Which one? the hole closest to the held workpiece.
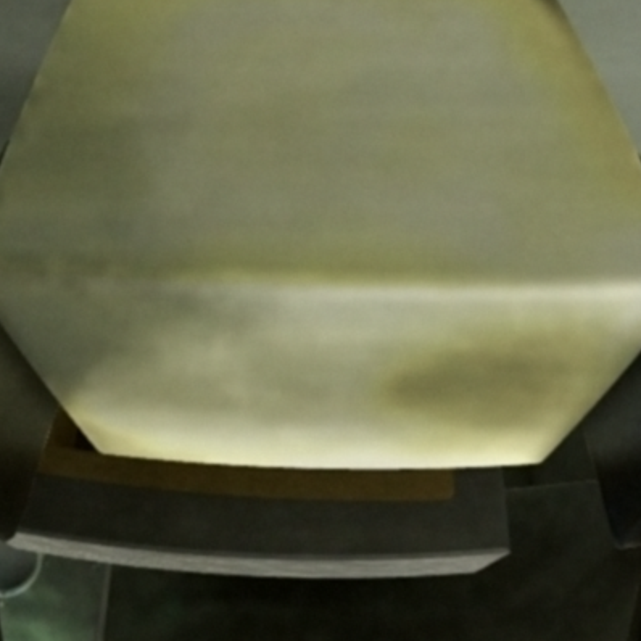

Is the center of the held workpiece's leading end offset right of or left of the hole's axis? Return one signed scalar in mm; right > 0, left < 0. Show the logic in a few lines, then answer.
Leading end at (318, 304), hole at (236, 327)
Gap along the axis ≈ 21.6 mm
Pushed straight in, it lands at (313, 375)
Its miss has a component of 74.2 px right
Scale that way ≈ 6.13 px/mm
Offset = 74.2 / 6.13 = 12.1 mm
Final answer: 12.1

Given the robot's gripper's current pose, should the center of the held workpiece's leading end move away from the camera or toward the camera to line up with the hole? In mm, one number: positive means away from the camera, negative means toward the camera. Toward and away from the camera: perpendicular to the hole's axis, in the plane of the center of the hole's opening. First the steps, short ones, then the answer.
Leading end at (318, 304), hole at (236, 327)
Gap along the axis ≈ 21.6 mm
Pushed straight in, it lands at (313, 375)
Its miss has a component of 50.7 px toward the camera
Scale that way ≈ 5.39 px/mm
Offset = 50.7 / 5.39 = 9.4 mm
Final answer: 9.4

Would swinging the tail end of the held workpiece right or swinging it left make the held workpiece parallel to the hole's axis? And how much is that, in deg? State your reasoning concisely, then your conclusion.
Leading end at (318, 304)
30 mm back along its center line: (326, 141)
If it were straight, that would be at (328, 136)
The difference has a component of 3.3 px left
At about 10.51 px/mm, that's 3.3 / 10.51 = 0.3 mm
Its tail end leans asin(0.3 / 30) = 1° that way, so its leading end points right
Final answer: Right, 1 deg

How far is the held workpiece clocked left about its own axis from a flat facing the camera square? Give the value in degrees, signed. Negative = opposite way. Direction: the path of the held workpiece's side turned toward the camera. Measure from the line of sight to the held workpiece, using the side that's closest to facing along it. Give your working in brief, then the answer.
Across its leading end, its midline runs from (117, 299) to (515, 302)
Square to the camera, that would run from (119, 291) to (517, 311)
So it's rolled about 3° right
Final answer: -3
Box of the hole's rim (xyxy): [46, 211, 416, 469]
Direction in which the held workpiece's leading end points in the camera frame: [0.02, 0.64, 0.77]
